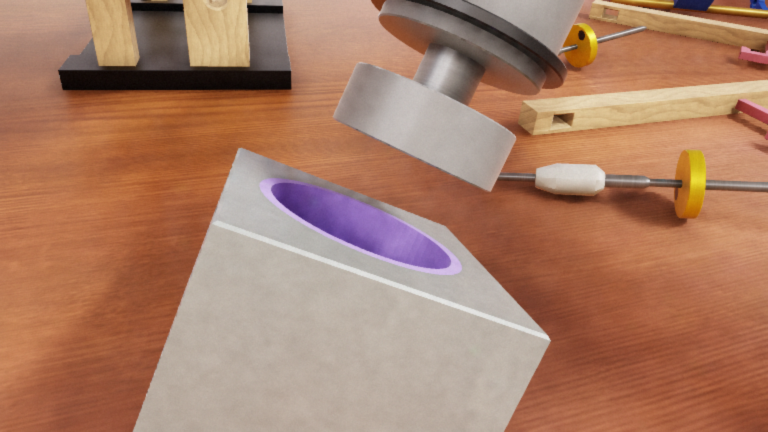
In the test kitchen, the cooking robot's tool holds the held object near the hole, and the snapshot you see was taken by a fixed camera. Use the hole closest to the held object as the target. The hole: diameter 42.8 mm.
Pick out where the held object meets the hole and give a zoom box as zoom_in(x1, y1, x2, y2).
zoom_in(230, 0, 630, 400)
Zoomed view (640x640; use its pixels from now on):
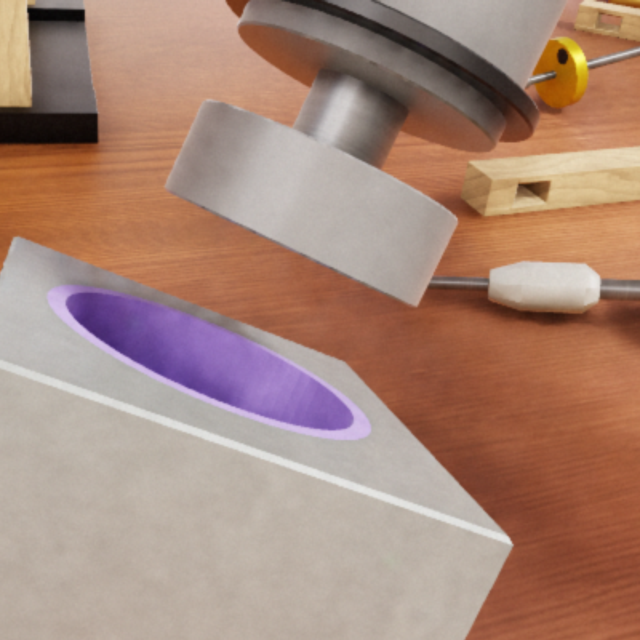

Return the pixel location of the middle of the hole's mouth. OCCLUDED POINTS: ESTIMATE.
(212, 356)

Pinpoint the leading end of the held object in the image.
(289, 249)

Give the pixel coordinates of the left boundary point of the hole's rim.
(70, 295)

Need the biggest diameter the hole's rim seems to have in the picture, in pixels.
311

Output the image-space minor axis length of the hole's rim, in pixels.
67

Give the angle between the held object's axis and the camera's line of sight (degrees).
90

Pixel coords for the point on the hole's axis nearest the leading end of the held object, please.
(264, 236)

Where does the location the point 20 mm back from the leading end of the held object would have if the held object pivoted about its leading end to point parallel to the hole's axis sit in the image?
(351, 107)

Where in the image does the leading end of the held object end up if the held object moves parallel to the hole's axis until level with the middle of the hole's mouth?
(236, 370)

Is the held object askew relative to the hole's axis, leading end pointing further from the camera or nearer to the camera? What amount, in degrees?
4° nearer

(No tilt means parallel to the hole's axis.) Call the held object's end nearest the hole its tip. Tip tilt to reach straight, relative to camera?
4° away from the camera.

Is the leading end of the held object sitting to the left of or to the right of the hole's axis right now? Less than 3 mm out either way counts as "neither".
Right

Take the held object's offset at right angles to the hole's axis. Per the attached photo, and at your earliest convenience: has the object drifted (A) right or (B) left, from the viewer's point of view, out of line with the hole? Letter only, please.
A

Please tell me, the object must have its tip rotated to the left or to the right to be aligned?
To the right.

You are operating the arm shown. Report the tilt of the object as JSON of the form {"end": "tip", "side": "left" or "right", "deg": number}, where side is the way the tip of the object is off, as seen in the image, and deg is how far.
{"end": "tip", "side": "left", "deg": 2}
